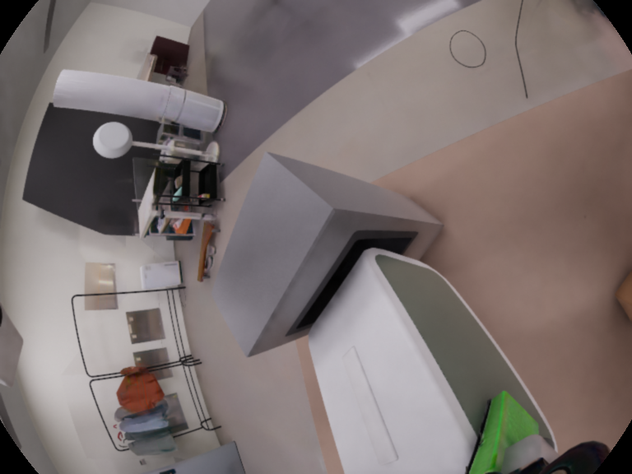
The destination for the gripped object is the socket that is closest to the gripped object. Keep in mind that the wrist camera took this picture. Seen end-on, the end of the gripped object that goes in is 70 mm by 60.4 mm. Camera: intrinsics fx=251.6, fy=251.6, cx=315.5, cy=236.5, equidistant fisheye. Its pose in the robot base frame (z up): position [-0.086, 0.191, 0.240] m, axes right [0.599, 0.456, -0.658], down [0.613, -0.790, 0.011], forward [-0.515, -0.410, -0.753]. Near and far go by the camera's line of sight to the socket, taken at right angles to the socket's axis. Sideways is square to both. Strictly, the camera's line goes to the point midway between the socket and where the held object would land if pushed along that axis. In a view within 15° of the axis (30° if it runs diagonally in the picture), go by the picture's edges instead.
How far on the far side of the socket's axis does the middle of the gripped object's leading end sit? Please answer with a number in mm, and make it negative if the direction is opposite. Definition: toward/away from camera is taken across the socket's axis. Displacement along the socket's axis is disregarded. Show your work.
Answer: Leading end at (372, 292), socket at (361, 280)
Gap along the axis ≈ 9.8 mm
Pushed straight in, it lands at (361, 281)
Its miss has a component of 1.3 px away from the camera
Scale that way ≈ 0.46 px/mm
Offset = 1.3 / 0.46 = 2.8 mm
Answer: 2.8

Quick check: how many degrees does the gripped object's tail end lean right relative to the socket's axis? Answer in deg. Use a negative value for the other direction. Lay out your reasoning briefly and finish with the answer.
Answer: Leading end at (372, 292)
50 mm back along its center line: (409, 361)
If it were straight, that would be at (430, 350)
The difference has a component of 20.9 px left
At about 1.91 px/mm, that's 20.9 / 1.91 = 10.9 mm
Its tail end leans asin(10.9 / 50) = 13° that way, so its leading end points right
Answer: -13

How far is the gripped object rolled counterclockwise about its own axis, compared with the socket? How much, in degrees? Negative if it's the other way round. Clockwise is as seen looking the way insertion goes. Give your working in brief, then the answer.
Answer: Across its leading end, its midline runs from (347, 323) to (400, 253)
Matched to the socket, that would run from (347, 322) to (401, 254)
So it's rolled about 1° counterclockwise
Answer: 1

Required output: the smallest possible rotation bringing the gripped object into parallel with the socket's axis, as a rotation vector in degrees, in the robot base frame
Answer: [0, 28, 0]

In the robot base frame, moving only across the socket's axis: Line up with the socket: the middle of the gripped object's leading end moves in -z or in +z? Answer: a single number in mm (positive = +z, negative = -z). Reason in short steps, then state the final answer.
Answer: Move right ≈ 0.0 mm, along [0.00, 0.88, -0.47]
Move away from the camera ≈ -2.7 mm, along [0.00, -0.47, -0.88]
z: 0.0 × -0.47 + -2.7 × -0.88 = 2.4 mm
Answer: 2.4

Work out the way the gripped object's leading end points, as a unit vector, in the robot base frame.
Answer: [-0.88, 0.00, -0.47]

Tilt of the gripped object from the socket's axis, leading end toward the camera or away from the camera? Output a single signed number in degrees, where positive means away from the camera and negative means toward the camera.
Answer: 25
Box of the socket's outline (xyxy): [294, 237, 412, 329]
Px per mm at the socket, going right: 1.6
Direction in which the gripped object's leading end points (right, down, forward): [-0.22, -0.55, 0.81]
